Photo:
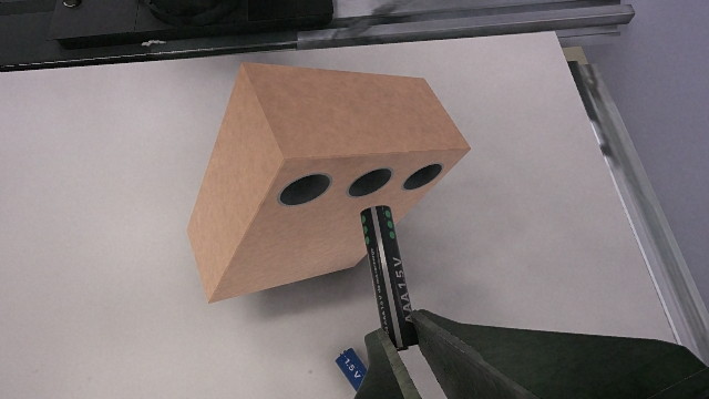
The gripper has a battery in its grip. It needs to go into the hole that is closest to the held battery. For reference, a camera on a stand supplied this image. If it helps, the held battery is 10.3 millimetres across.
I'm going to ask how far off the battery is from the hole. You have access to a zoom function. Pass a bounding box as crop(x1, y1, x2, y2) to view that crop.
crop(310, 90, 540, 320)
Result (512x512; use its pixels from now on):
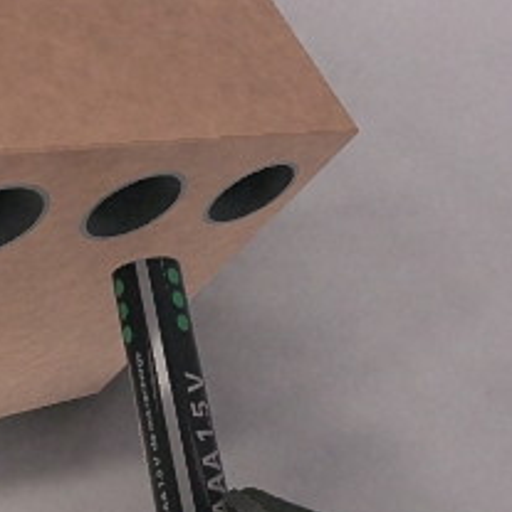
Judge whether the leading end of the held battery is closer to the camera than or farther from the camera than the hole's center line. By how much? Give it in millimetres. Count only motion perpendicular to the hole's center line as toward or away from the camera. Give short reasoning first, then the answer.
Leading end at (145, 266), hole at (134, 207)
Gap along the axis ≈ 10.0 mm
Pushed straight in, it lands at (116, 211)
Its miss has a component of 4.3 px closer to the camera
Scale that way ≈ 2.71 px/mm
Offset = 4.3 / 2.71 = 1.6 mm
Final answer: 1.6 mm closer
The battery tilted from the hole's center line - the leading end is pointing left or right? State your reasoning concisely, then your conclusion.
Leading end at (145, 266)
30 mm back along its center line: (185, 470)
If it were straight, that would be at (240, 450)
The difference has a component of 58.7 px left
At about 7.35 px/mm, that's 58.7 / 7.35 = 8.0 mm
Its rear end leans asin(8.0 / 30) = 15° that way, so its leading end points right
Final answer: Right
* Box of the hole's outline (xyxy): [85, 175, 181, 237]
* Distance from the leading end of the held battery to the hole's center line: 3.1 mm
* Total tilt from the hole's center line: 16°
